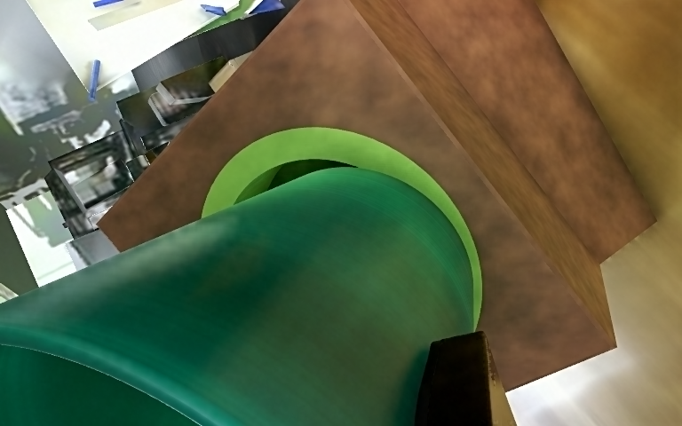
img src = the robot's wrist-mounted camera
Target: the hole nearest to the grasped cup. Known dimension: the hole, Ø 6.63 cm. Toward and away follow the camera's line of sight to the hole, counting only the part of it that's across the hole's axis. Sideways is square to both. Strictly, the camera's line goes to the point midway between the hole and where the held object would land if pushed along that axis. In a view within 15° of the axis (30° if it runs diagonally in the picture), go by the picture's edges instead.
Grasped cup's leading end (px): [359, 272]
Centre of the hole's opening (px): [327, 276]
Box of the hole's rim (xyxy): [223, 159, 448, 377]
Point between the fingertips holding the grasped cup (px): [439, 402]
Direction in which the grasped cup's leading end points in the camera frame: [0.34, -0.36, 0.87]
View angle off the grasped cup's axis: 34 degrees
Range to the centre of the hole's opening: 14.1 cm
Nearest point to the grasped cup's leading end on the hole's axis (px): [317, 288]
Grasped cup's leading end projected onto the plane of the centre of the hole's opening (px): [367, 260]
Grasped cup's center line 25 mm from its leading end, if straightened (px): [321, 326]

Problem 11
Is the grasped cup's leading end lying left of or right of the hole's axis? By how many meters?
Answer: 0.0060 m right

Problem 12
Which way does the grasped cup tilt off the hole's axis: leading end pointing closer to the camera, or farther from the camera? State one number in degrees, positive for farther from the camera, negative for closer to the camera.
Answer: -1

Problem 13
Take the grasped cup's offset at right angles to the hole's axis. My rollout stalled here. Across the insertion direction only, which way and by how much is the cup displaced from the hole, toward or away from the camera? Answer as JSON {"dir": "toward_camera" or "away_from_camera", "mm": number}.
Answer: {"dir": "toward_camera", "mm": 12.1}

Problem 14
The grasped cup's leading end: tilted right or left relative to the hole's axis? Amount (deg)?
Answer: 1 degree left

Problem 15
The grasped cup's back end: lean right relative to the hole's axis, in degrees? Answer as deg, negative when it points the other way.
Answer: 1
